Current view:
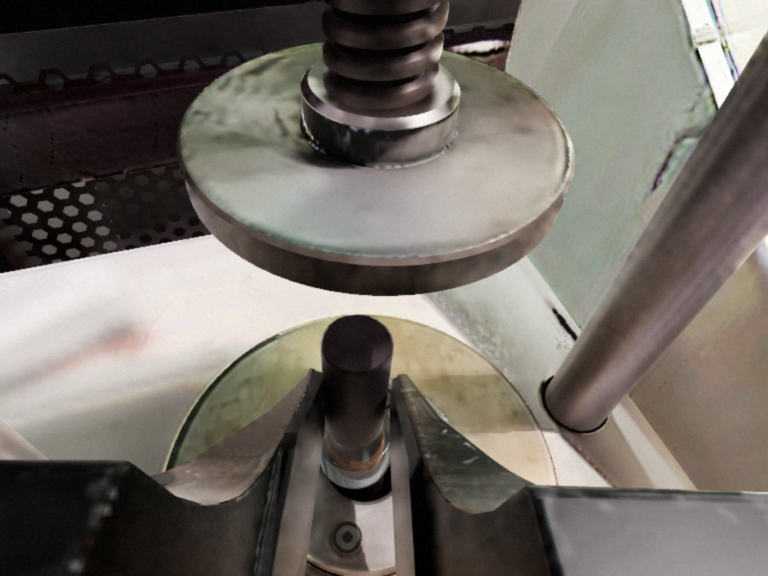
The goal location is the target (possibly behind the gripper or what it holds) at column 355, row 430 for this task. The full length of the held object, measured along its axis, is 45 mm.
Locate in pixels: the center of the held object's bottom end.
[354, 421]
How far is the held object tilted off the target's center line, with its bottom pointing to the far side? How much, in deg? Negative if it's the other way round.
1
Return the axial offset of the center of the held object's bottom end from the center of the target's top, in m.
0.002 m
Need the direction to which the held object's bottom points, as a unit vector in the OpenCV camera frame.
[-0.06, 0.63, 0.77]
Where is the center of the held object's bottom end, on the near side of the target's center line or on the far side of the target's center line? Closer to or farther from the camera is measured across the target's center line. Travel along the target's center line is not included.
far side
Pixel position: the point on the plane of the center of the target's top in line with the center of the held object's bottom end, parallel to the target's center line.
[354, 424]
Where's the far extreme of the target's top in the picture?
[356, 395]
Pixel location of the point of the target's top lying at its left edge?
[316, 430]
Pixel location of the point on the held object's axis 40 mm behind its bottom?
[356, 352]
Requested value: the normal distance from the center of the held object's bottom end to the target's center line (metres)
0.002 m
